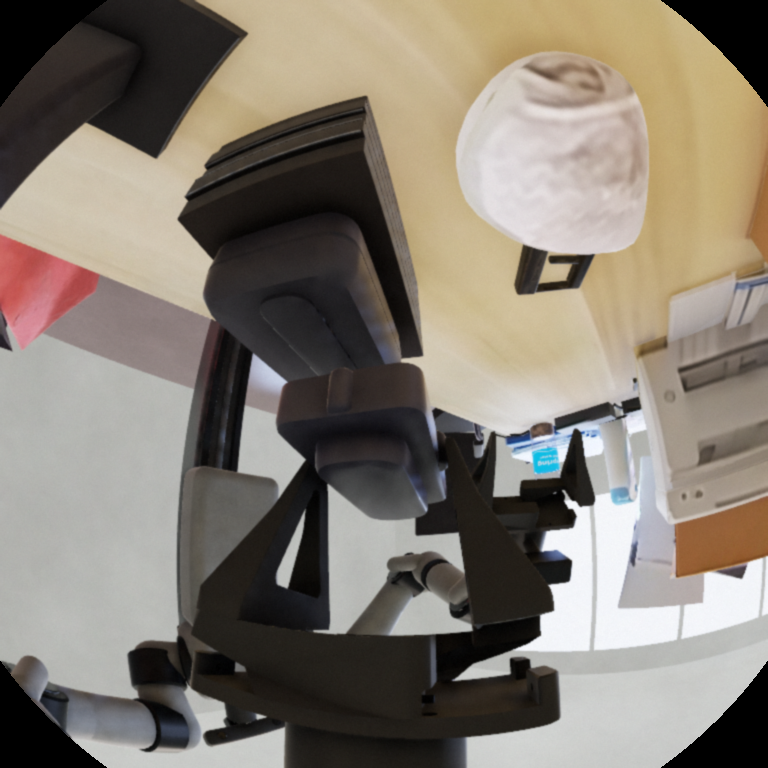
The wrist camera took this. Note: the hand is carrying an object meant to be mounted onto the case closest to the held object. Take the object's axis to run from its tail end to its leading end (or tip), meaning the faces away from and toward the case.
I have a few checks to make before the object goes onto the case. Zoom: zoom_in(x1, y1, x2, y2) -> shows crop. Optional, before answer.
zoom_in(240, 250, 550, 560)
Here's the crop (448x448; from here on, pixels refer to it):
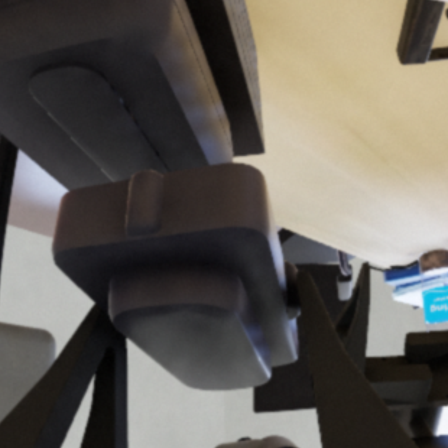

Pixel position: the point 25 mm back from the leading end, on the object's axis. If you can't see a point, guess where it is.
[205, 358]

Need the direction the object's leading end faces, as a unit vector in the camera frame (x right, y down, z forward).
[-0.02, -0.80, 0.60]

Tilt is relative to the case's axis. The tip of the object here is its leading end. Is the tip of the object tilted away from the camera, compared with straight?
Yes

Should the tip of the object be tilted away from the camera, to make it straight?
No

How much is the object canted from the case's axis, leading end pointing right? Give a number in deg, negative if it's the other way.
1.1

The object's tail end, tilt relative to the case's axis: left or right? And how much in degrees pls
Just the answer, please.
left, 1.1 degrees

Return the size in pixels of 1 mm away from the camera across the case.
1.4

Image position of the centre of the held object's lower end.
[204, 279]

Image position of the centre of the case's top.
[121, 158]

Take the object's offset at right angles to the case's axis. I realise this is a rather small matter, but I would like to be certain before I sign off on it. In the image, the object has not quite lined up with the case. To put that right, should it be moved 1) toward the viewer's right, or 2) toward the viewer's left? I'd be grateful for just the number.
2

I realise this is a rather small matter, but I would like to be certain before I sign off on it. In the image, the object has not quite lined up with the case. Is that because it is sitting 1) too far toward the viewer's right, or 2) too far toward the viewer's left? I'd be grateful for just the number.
1

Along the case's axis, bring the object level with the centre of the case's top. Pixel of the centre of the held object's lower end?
[203, 157]

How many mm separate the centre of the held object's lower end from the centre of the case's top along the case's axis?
41 mm
